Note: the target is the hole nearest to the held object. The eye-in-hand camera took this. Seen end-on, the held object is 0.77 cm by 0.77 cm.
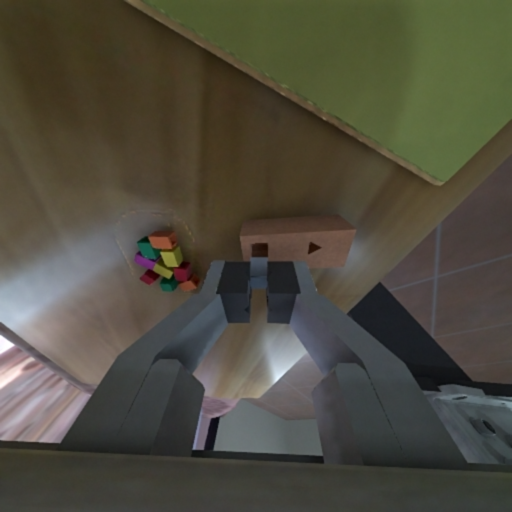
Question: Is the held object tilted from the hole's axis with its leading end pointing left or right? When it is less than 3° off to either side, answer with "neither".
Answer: neither
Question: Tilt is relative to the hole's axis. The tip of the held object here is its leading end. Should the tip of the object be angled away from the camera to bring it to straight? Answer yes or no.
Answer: yes
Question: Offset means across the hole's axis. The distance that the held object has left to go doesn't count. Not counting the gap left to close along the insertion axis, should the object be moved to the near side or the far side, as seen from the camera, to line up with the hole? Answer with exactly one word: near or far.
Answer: near
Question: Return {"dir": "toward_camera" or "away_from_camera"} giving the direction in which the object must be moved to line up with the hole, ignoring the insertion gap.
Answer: {"dir": "toward_camera"}
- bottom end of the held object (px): (259, 263)
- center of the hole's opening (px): (259, 250)
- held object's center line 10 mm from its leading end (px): (258, 280)
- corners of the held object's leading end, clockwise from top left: (250, 257), (267, 257), (267, 269), (251, 269)
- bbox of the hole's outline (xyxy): [249, 242, 268, 258]
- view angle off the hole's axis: 32°
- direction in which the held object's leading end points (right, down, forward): [0.03, -0.63, 0.77]
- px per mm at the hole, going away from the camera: 1.8
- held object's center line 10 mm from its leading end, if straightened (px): (258, 279)
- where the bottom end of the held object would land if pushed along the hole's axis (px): (259, 255)
